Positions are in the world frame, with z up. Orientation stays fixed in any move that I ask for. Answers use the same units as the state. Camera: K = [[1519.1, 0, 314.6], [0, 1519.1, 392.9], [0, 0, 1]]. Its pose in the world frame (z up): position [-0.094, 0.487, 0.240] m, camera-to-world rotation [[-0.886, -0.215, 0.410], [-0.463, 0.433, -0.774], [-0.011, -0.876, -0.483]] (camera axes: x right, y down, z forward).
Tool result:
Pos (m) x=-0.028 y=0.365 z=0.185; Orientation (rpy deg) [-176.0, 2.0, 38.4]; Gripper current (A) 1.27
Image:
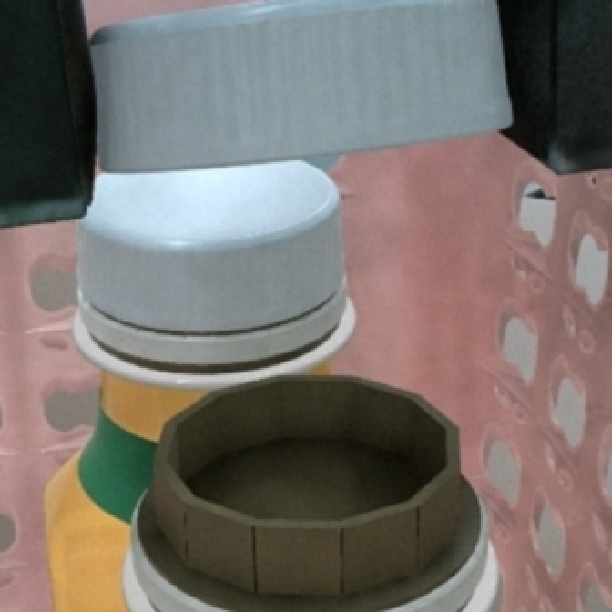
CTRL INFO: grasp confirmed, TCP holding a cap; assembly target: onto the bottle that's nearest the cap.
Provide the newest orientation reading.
[-176.0, 2.0, 38.4]
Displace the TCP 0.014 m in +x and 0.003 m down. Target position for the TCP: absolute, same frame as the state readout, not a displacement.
x=-0.014 y=0.365 z=0.182
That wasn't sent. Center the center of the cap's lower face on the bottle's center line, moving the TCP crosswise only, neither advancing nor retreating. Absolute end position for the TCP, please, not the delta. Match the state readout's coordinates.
x=-0.026 y=0.362 z=0.185
